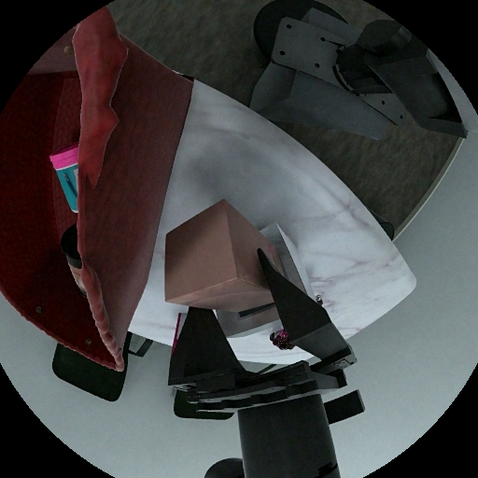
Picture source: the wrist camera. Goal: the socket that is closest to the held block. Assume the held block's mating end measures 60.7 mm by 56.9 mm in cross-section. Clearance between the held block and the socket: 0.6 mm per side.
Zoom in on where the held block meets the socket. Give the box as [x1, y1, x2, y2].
[160, 210, 350, 400]
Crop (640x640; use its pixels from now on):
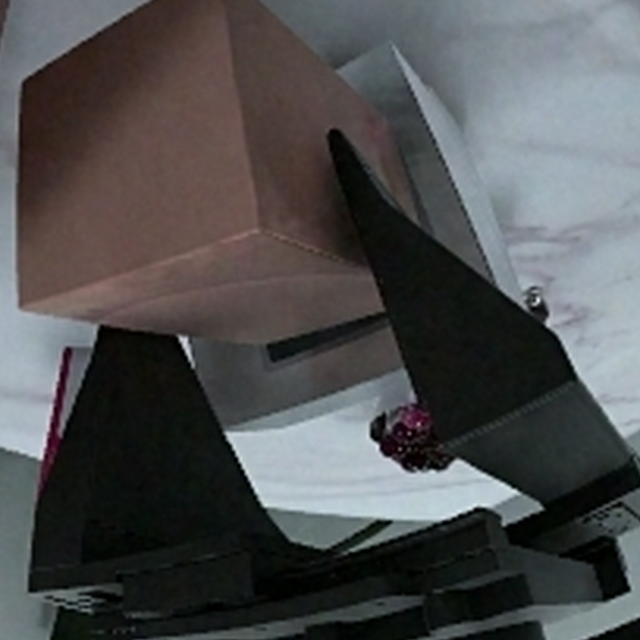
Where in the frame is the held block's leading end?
x=327, y=237
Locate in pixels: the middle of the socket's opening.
x=328, y=247
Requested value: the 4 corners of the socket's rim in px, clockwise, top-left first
x=232, y=209, x=383, y=129, x=446, y=291, x=271, y=364
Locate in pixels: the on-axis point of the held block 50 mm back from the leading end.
x=242, y=199
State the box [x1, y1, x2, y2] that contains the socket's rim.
[232, 129, 446, 364]
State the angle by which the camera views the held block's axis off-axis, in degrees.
28°
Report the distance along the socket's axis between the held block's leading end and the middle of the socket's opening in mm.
2.5 mm
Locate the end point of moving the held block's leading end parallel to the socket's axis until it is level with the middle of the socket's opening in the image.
x=331, y=238
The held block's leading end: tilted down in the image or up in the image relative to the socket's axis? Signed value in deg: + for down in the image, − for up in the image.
-1
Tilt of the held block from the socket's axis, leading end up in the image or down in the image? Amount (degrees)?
Up, 1°
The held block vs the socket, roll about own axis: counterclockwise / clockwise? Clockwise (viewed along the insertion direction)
Clockwise
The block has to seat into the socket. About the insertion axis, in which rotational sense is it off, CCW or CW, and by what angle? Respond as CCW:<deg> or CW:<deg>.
CW:6
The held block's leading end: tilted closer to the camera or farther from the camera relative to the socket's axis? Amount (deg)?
Farther, 1°
